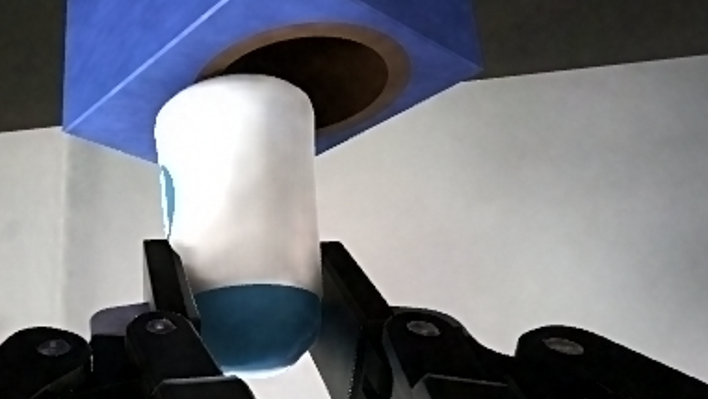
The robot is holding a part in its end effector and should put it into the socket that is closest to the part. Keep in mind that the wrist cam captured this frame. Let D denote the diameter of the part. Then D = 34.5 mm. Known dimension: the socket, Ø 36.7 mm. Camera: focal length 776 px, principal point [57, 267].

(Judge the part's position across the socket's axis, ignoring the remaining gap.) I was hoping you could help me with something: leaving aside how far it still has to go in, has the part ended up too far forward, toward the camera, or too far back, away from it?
back
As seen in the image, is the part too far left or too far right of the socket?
Too far left
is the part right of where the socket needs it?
no
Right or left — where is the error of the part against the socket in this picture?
Left
